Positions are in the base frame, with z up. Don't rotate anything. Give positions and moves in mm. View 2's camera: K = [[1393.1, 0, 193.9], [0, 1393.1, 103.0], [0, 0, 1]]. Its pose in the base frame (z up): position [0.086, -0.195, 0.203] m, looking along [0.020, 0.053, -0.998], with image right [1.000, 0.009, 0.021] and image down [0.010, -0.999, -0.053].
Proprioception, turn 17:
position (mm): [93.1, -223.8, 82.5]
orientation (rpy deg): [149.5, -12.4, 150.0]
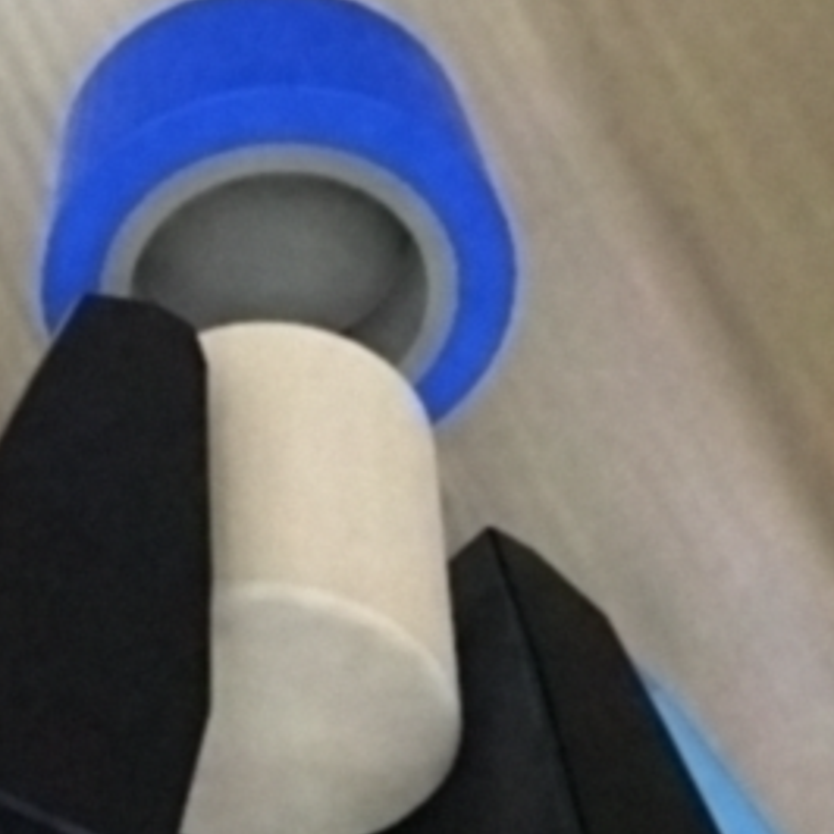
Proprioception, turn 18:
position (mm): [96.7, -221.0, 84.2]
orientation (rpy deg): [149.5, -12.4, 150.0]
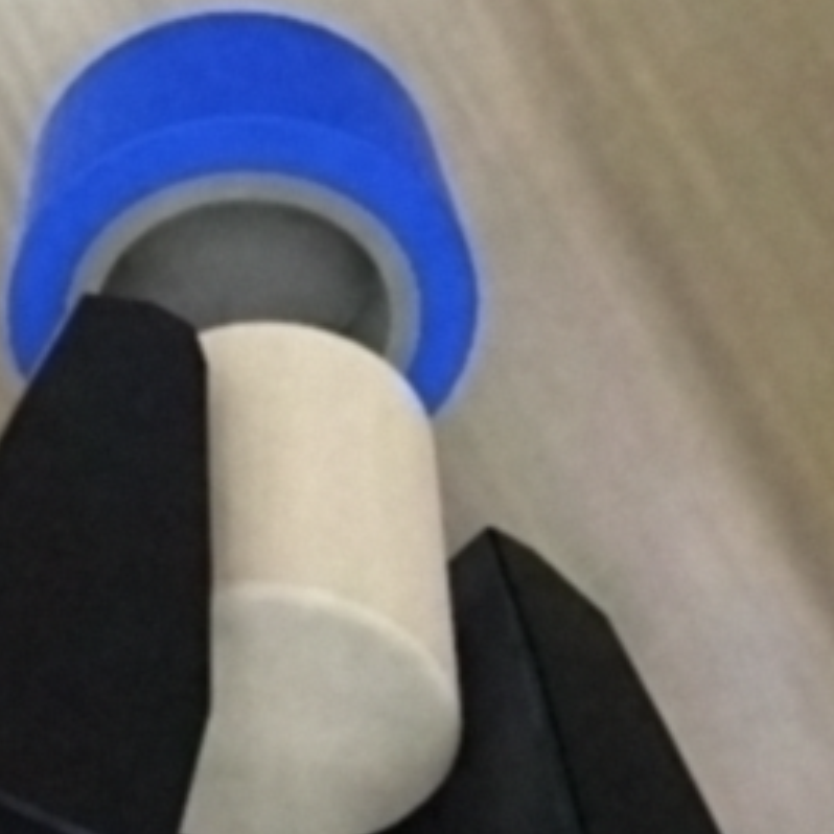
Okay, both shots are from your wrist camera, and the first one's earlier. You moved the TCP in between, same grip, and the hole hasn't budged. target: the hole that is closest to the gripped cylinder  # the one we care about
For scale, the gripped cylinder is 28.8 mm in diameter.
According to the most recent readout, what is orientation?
[149.5, -12.4, 150.0]

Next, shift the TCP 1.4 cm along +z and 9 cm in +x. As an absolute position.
[186.7, -221.0, 98.2]
